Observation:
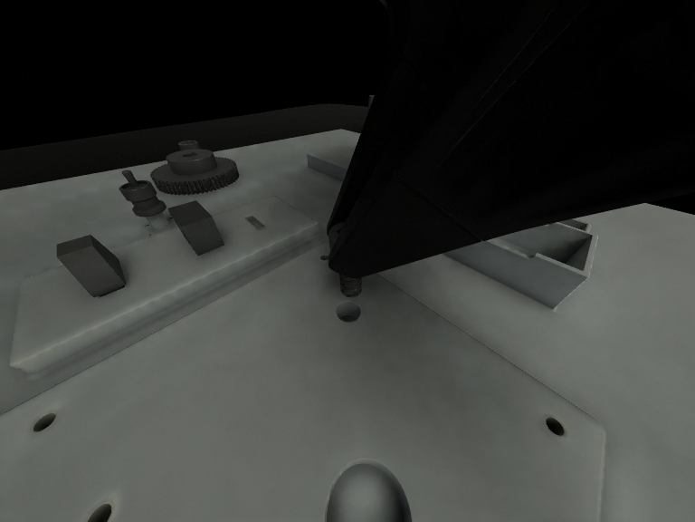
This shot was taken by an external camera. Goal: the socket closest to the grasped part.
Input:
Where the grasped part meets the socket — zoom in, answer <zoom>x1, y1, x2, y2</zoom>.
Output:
<zoom>290, 240, 390, 340</zoom>
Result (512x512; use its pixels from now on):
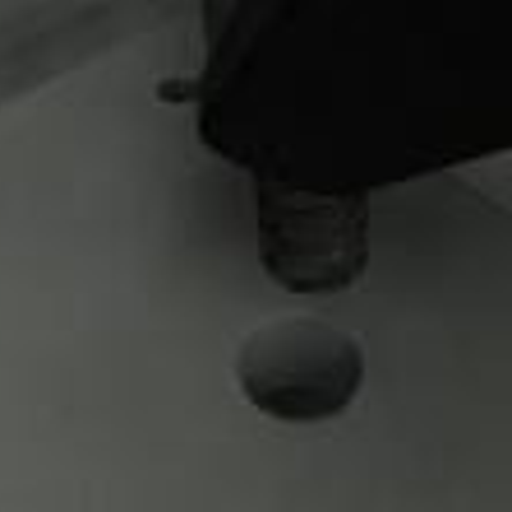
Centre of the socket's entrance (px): (299, 363)
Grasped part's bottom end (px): (314, 256)
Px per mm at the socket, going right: 13.8
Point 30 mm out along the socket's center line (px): (312, 34)
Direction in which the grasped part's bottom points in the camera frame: [0.04, 0.75, 0.66]
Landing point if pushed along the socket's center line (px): (313, 260)
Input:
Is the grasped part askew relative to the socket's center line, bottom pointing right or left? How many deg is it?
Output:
Right, 4 degrees
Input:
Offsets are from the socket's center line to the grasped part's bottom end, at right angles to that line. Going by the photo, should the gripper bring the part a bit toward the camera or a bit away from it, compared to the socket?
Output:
A bit toward the camera, 10 mm.
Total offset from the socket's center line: 10 mm
